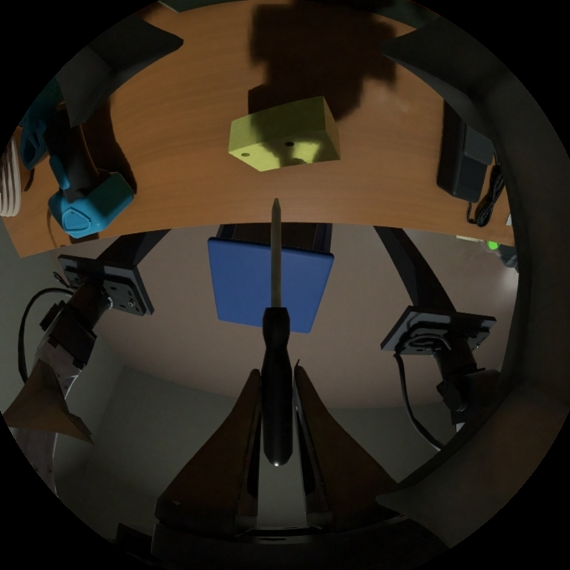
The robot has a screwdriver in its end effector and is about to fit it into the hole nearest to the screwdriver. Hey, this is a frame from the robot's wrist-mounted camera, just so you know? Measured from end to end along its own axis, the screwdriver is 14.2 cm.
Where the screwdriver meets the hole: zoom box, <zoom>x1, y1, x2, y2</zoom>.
<zoom>210, 130, 350, 270</zoom>
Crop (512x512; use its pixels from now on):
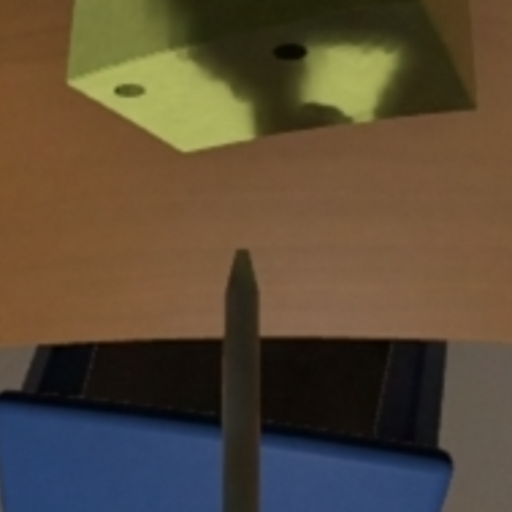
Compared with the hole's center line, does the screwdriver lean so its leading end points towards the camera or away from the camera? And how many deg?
Away, 14°
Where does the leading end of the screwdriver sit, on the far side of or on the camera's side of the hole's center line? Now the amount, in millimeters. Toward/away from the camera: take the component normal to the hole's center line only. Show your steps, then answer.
Leading end at (242, 251), hole at (290, 52)
Gap along the axis ≈ 33.5 mm
Pushed straight in, it lands at (246, 52)
Its miss has a component of 1.0 px away from the camera
Scale that way ≈ 3.05 px/mm
Offset = 1.0 / 3.05 = 0.3 mm
=> Far side, 0.3 mm
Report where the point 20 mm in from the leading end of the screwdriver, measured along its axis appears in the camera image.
(241, 379)
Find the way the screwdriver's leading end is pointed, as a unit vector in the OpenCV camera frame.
[-0.01, -0.99, 0.11]
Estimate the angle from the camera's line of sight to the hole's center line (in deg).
60°
